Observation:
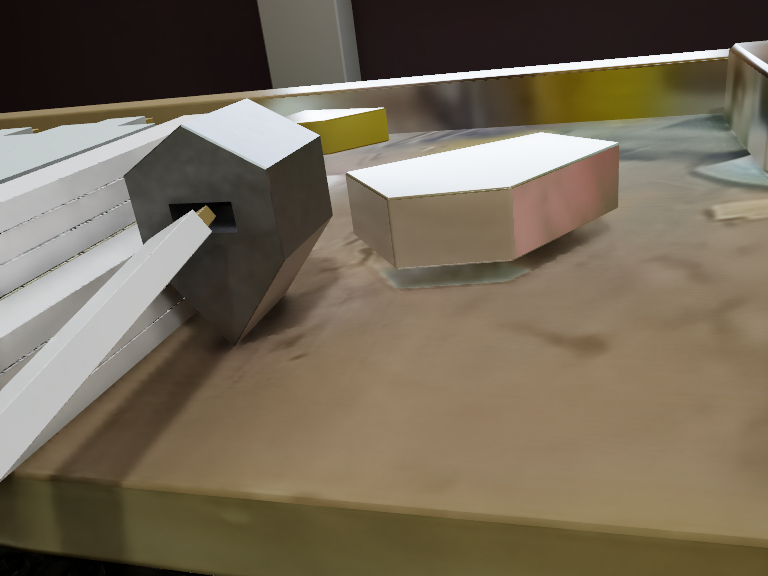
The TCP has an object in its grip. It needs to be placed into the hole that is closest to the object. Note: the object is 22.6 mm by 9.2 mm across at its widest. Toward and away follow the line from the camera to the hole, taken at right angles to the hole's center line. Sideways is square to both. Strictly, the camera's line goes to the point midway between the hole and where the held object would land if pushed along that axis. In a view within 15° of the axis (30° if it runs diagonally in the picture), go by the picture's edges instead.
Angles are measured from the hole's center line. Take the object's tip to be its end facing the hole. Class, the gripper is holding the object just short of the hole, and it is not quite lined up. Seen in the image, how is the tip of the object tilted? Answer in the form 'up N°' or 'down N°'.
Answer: up 10°
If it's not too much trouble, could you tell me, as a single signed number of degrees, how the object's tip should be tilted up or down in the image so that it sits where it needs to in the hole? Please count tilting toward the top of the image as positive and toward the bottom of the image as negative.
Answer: -10°
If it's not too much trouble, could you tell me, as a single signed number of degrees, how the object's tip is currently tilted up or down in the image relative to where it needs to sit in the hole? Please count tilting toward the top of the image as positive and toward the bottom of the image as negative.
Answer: +10°
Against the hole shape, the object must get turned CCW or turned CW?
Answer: CW
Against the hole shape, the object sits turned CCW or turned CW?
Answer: CCW
